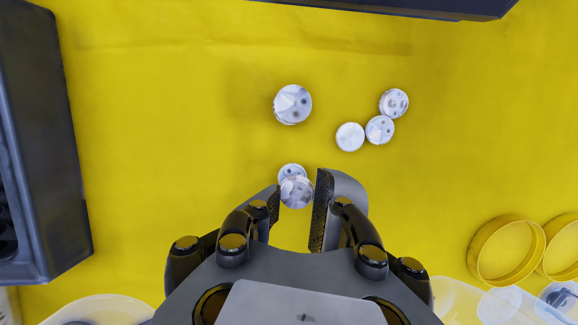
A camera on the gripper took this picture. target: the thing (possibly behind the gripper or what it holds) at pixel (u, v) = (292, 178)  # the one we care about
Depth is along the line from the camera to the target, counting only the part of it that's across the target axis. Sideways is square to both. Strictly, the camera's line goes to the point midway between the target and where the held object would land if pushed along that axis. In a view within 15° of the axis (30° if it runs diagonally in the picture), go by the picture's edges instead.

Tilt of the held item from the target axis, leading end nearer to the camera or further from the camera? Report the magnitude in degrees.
1.7° nearer

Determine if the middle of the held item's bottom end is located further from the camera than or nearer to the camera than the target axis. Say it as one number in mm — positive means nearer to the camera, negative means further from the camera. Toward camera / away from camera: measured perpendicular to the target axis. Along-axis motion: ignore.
0

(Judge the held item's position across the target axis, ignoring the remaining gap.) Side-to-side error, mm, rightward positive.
-2 mm

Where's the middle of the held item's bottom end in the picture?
(296, 190)

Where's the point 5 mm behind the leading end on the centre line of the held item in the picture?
(296, 194)

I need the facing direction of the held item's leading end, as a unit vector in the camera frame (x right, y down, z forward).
[0.03, -0.31, 0.95]

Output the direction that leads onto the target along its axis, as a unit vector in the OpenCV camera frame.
[-0.12, -0.22, 0.97]

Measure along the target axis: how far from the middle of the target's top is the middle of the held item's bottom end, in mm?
Unclear at this size: roughly 26 to 45 mm. A closer look would settle it.

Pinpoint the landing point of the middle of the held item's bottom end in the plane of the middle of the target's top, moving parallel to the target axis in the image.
(291, 179)
